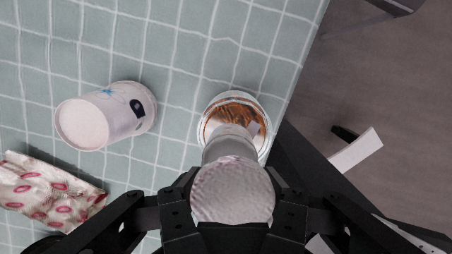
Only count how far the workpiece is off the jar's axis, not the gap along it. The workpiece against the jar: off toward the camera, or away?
away

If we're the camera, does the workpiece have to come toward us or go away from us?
toward us

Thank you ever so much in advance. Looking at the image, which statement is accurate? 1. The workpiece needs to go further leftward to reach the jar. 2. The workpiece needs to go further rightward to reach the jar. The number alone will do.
1
